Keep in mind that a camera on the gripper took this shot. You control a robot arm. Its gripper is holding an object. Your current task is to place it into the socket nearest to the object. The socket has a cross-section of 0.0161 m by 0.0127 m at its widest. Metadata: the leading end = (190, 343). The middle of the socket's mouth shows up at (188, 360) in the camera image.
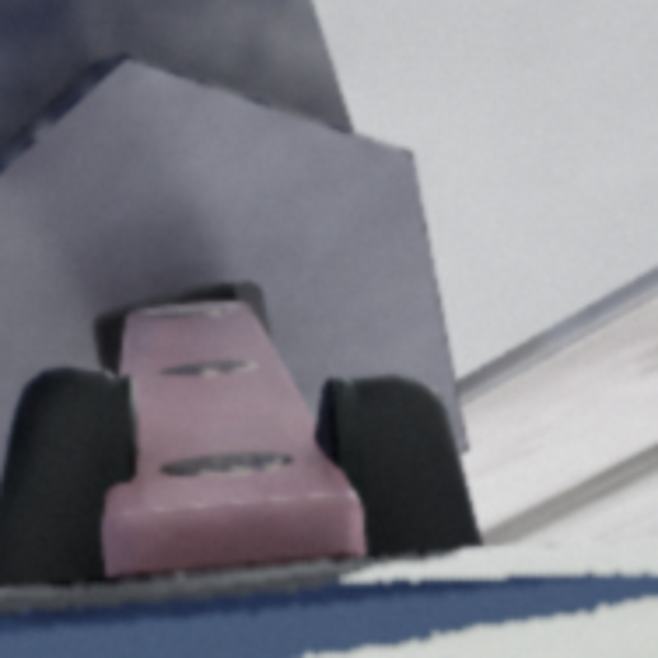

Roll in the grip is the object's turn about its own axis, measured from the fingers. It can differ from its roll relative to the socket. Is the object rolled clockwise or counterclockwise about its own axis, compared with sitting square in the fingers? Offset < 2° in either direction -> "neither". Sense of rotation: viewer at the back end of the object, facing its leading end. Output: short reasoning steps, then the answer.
Across its leading end, its midline runs from (145, 347) to (235, 339)
Square in the fingers, that would run from (145, 343) to (235, 343)
So it's rolled about 5° counterclockwise
=> counterclockwise

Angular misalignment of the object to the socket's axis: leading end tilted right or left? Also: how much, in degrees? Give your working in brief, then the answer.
Leading end at (190, 343)
50 mm back along its center line: (202, 407)
If it were straight, that would be at (322, 389)
The difference has a component of 117.3 px left
At about 13.7 px/mm, that's 117.3 / 13.7 = 8.6 mm
Its back end leans asin(8.6 / 50) = 10° that way, so its leading end points right
=> right, 10°

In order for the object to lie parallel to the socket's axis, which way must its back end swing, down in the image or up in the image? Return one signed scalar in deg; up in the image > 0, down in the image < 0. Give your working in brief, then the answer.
Leading end at (190, 343)
50 mm back along its center line: (202, 407)
If it were straight, that would be at (322, 389)
The difference has a component of 17.1 px down in the image
At about 13.94 px/mm, that's 17.1 / 13.94 = 1.2 mm
Its back end leans asin(1.2 / 50) = 1° that way, so its leading end points up in the image
=> 1

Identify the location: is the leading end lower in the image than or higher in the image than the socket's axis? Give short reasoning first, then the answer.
Leading end at (190, 343), socket at (188, 360)
Gap along the axis ≈ 0.3 mm
Pushed straight in, it lands at (189, 343)
Its miss has a component of 17.0 px up in the image
Scale that way ≈ 10.9 px/mm
Offset = 17.0 / 10.9 = 1.6 mm
=> higher

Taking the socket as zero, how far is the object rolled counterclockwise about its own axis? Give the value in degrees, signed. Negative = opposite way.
-7

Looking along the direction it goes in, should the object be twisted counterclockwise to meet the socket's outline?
Yes.
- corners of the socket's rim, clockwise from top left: (89, 311), (258, 273), (285, 407), (117, 446)
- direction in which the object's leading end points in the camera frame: [0.02, -0.14, 0.99]
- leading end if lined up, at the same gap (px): (188, 360)
